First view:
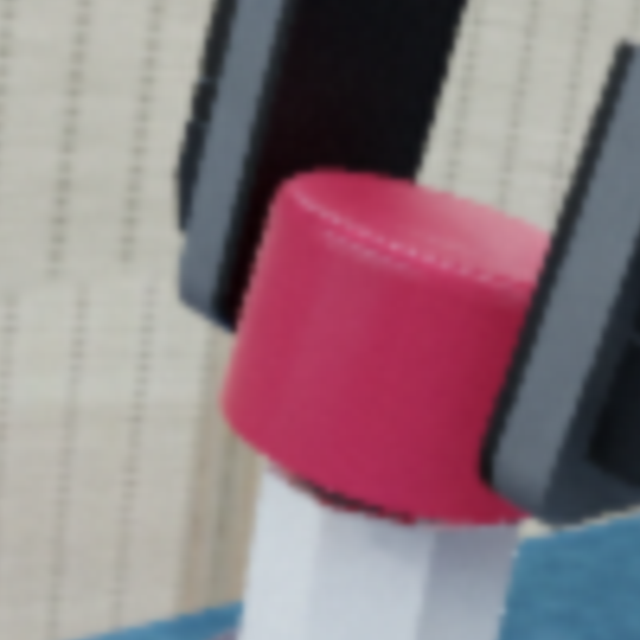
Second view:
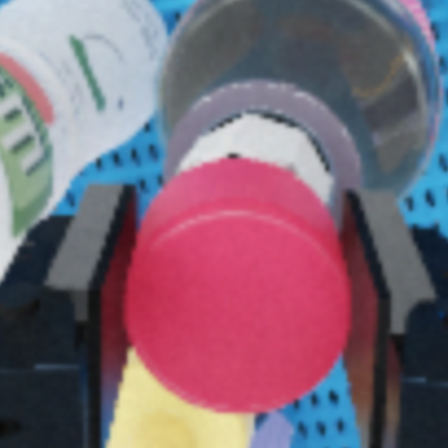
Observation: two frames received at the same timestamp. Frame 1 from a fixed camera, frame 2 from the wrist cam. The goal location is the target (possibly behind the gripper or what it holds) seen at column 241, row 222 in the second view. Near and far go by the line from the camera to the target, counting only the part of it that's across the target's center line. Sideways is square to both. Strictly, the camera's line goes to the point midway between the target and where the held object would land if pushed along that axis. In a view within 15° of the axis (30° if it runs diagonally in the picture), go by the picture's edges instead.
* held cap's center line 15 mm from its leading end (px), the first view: [437, 283]
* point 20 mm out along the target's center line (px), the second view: [217, 273]

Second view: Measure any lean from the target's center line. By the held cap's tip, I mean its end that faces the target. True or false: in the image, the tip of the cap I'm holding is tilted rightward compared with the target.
False
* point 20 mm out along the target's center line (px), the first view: [438, 267]
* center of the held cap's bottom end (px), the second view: [237, 255]
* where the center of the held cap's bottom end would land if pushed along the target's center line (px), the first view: [376, 487]

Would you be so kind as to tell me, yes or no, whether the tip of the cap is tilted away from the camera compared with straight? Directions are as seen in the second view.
Yes

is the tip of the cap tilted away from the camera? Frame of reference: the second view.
yes
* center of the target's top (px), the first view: [399, 481]
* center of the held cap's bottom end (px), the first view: [385, 439]
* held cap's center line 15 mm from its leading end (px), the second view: [237, 297]
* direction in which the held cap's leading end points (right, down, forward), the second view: [0.04, -0.17, 0.99]
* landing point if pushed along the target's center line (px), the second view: [242, 244]

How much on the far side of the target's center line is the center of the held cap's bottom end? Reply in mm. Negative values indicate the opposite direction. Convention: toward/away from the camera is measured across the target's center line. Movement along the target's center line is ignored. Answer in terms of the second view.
3

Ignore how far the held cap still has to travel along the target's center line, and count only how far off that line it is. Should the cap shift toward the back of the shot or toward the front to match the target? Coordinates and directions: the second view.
Toward the front
